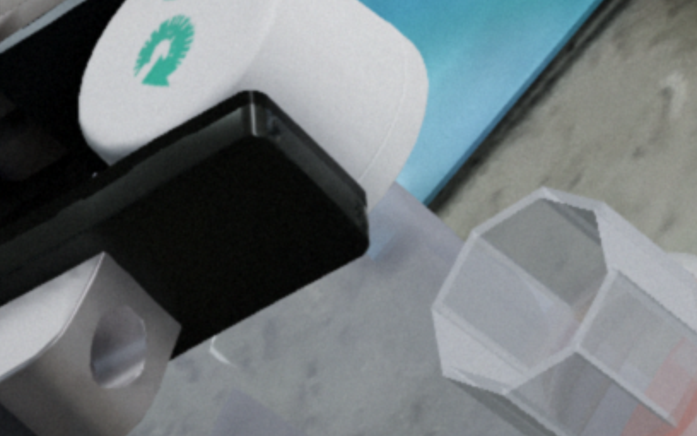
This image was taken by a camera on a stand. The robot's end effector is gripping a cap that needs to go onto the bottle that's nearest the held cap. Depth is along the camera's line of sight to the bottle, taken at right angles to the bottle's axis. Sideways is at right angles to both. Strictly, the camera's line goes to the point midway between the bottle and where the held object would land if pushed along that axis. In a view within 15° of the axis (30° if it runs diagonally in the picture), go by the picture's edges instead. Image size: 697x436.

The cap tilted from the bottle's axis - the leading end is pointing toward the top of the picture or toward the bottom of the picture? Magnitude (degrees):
Down, 2°

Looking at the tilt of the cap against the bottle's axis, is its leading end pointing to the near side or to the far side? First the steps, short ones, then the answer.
If it were straight, the cap would be seen about 52° from end-on
It's seen about 58° from end-on
Its back end leans 58 - 52 = 6° to the far side, so its leading end points to the near side
Final answer: Near side

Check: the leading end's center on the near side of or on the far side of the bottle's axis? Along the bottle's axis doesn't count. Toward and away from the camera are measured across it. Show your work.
Leading end at (316, 155), bottle at (522, 289)
Gap along the axis ≈ 32.3 mm
Pushed straight on, it lands at (491, 288)
Its miss has a component of 26.1 px to the far side
Scale that way ≈ 5.76 px/mm
Offset = 26.1 / 5.76 = 4.5 mm
Final answer: Far side
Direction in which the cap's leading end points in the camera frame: [0.62, 0.56, 0.55]
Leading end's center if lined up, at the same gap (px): (348, 155)
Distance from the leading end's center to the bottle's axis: 5.0 mm
